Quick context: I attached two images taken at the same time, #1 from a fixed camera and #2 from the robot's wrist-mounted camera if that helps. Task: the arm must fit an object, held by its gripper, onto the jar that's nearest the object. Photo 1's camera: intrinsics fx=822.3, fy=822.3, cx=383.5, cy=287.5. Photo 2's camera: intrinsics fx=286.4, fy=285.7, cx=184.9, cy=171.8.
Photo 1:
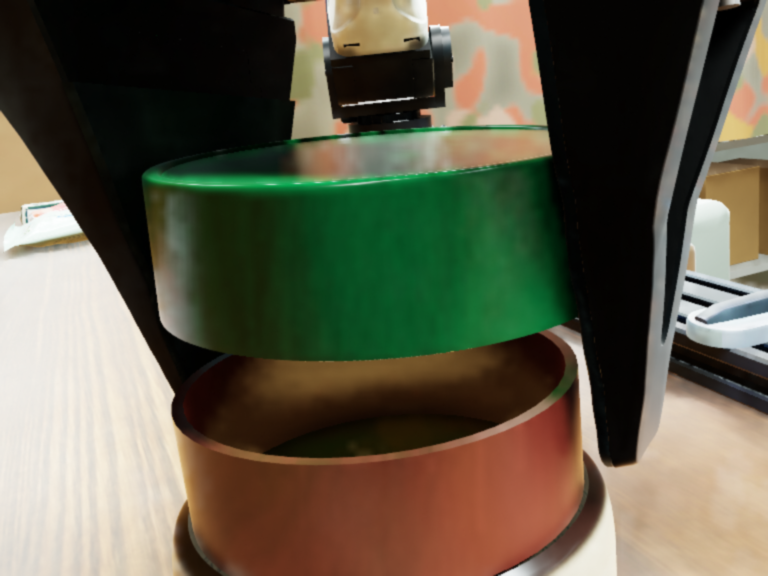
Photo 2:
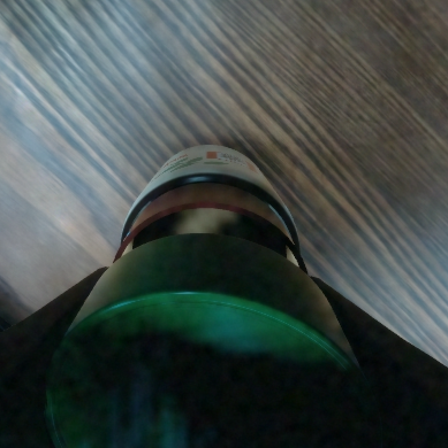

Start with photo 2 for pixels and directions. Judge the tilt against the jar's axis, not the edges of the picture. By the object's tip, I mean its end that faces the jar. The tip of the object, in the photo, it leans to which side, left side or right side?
right

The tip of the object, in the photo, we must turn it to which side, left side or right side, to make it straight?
left

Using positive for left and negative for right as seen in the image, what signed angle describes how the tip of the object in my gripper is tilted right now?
-2°

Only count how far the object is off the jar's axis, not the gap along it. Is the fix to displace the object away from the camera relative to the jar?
No

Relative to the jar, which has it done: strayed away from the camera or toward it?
away

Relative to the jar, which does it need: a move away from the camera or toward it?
toward
